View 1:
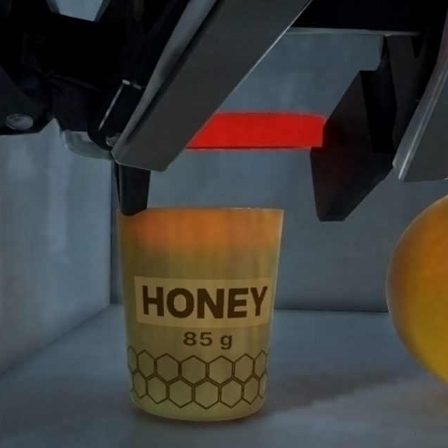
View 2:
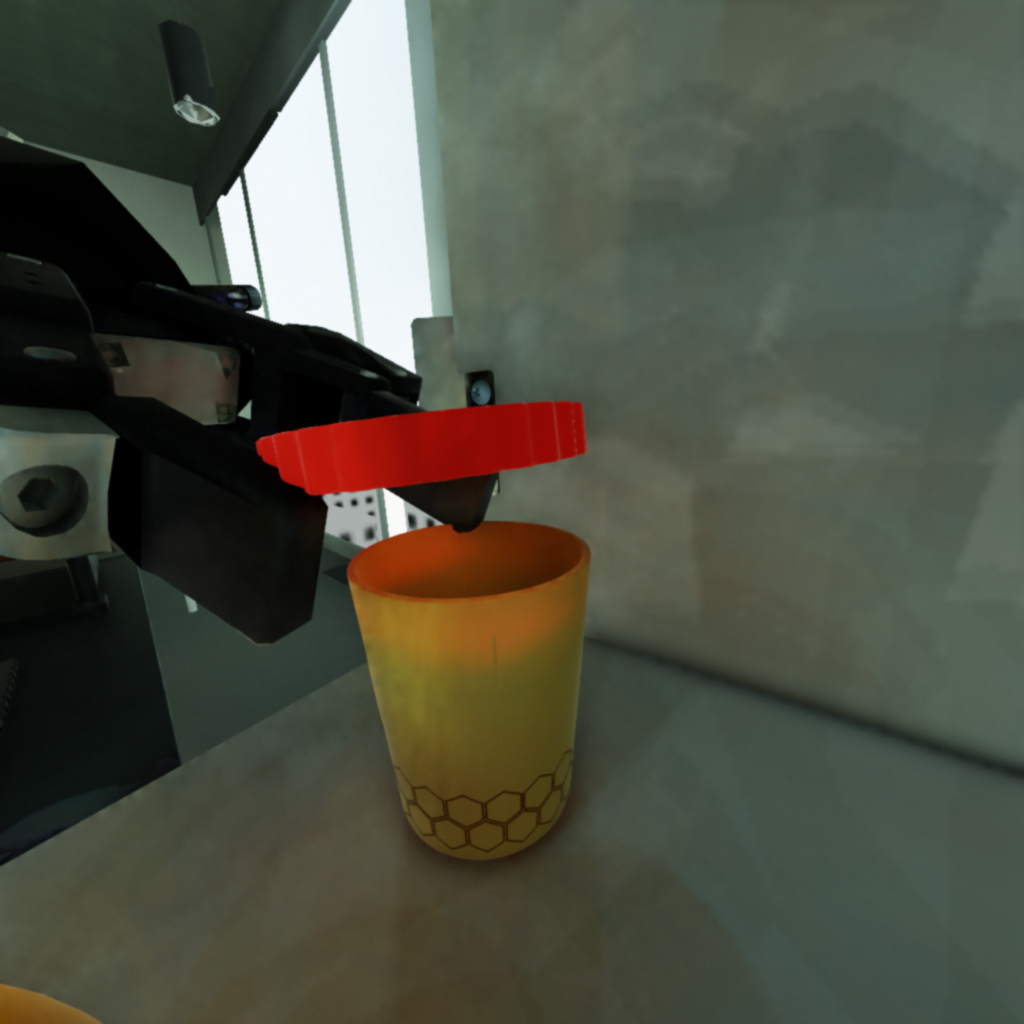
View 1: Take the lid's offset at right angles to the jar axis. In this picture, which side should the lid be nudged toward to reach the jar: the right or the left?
It should be nudged toward the left.
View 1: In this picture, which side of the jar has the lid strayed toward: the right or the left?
It has strayed toward the right.
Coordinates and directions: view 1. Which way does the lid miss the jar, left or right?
right
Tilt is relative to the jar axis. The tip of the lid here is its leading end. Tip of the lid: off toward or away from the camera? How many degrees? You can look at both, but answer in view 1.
Away, 5°
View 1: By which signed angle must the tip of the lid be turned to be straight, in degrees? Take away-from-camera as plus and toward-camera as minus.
-5°
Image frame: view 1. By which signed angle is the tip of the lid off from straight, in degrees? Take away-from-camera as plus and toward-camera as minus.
+5°
